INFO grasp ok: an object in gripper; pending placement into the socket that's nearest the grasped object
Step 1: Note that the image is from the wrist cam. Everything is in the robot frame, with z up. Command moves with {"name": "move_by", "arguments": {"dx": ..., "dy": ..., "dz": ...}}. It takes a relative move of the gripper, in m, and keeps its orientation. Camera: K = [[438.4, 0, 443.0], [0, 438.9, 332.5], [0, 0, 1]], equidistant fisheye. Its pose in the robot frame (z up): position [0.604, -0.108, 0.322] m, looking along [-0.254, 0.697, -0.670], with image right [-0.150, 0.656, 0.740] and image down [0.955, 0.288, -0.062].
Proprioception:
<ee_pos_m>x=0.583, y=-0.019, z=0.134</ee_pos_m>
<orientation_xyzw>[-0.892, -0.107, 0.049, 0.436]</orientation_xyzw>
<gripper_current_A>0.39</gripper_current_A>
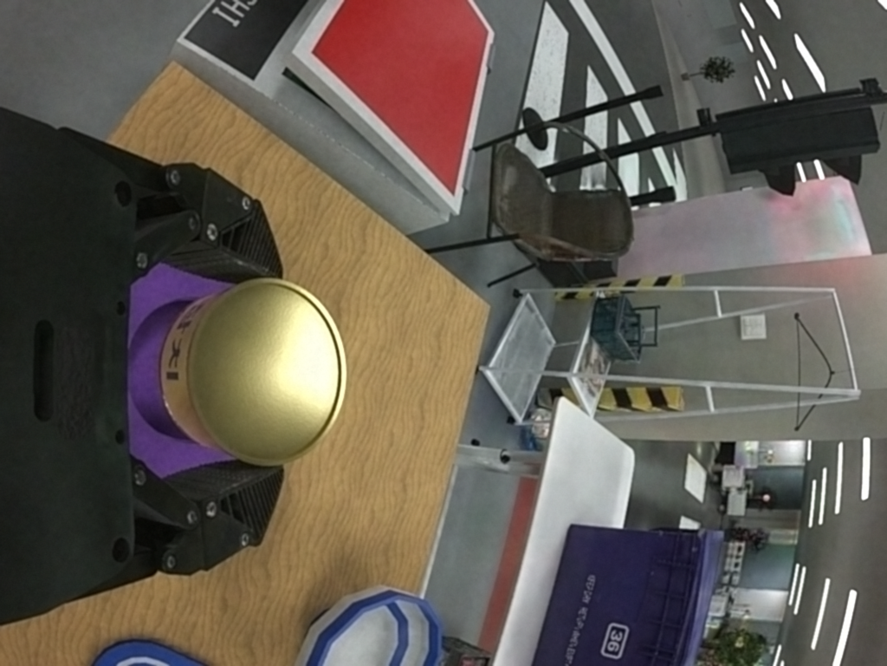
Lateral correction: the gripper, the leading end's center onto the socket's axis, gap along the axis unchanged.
{"name": "move_by", "arguments": {"dx": 0.002, "dy": -0.008, "dz": 0.000}}
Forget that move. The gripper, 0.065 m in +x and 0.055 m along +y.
{"name": "move_by", "arguments": {"dx": 0.065, "dy": 0.055, "dz": 0.000}}
